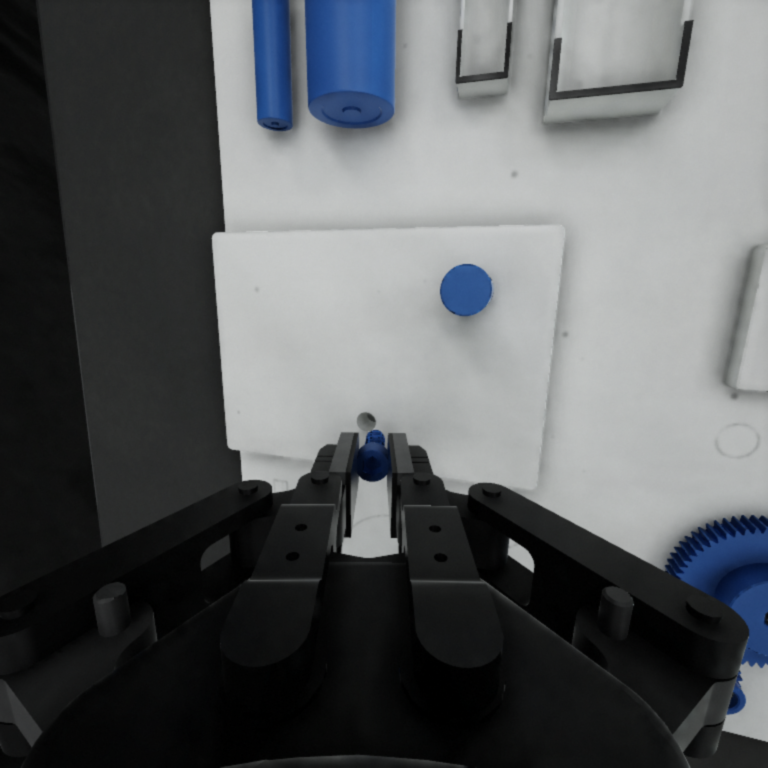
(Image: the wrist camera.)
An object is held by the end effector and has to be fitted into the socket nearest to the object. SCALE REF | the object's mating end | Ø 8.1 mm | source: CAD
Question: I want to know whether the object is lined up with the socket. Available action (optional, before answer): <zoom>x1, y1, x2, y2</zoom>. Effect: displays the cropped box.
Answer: <zoom>320, 370, 420, 470</zoom>
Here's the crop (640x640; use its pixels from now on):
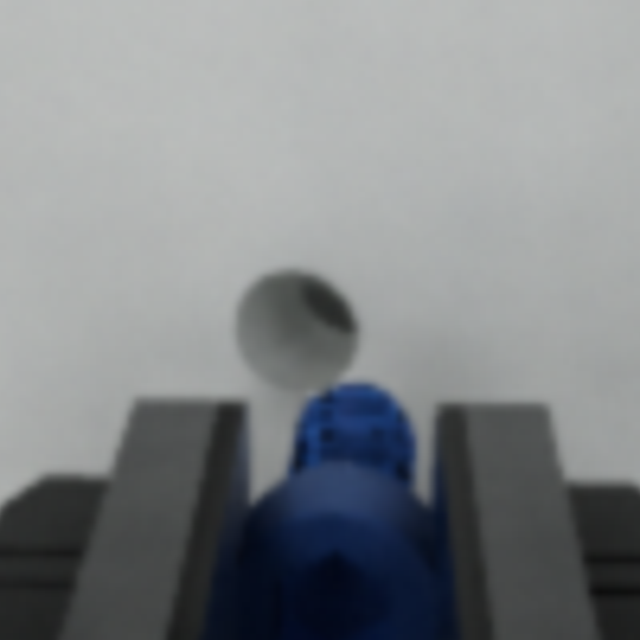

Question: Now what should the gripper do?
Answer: Tilt the object's rear end 14 deg left, pivoting on its leading end. Shift the object 7.2 mm left and 4.0 mm up in the image. Then slide it straight in.
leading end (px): [355, 439]
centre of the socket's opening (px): [294, 333]
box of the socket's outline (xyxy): [236, 273, 354, 393]
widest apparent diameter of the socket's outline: 126 px
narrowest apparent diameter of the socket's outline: 114 px
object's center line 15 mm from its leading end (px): [345, 526]
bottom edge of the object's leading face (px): [355, 496]
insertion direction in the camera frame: [0.27, -0.21, 0.94]
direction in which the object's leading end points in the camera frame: [0.02, -0.23, 0.97]
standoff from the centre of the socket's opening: 8.9 mm
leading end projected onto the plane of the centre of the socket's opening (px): [391, 396]
